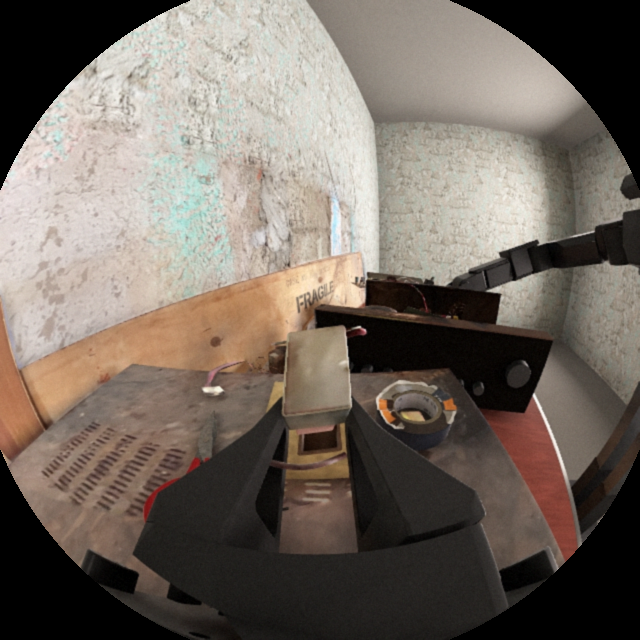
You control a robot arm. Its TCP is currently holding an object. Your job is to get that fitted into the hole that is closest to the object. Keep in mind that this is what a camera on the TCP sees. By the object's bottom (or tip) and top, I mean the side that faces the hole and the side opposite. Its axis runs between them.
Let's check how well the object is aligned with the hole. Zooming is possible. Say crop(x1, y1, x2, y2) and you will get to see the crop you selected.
crop(200, 290, 410, 500)
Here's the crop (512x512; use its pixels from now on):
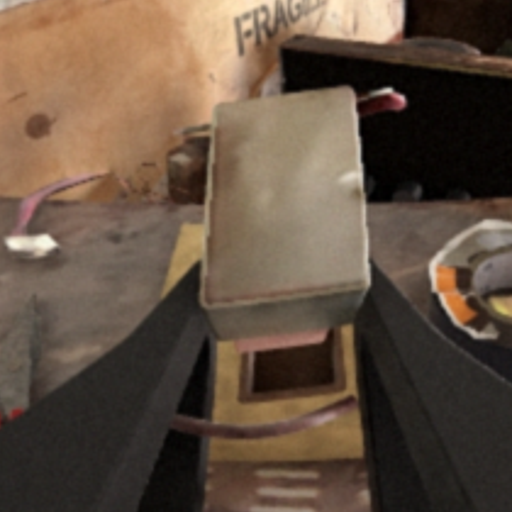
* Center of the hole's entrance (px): [292, 339]
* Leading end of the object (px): [280, 278]
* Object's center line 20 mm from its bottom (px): [278, 250]
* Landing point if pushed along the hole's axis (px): [284, 347]
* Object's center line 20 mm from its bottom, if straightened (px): [277, 210]
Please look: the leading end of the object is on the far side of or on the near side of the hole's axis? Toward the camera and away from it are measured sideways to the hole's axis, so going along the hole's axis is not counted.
Near side
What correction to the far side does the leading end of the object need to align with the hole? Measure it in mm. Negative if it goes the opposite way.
3.2
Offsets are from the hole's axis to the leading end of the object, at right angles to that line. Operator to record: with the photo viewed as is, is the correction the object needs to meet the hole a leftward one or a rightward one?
Rightward
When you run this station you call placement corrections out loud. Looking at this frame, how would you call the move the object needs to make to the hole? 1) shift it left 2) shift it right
2
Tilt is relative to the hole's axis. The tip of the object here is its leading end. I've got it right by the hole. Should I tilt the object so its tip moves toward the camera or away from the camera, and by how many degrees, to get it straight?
Tip toward the camera, 34°
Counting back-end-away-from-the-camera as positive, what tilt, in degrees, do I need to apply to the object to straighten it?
34 degrees
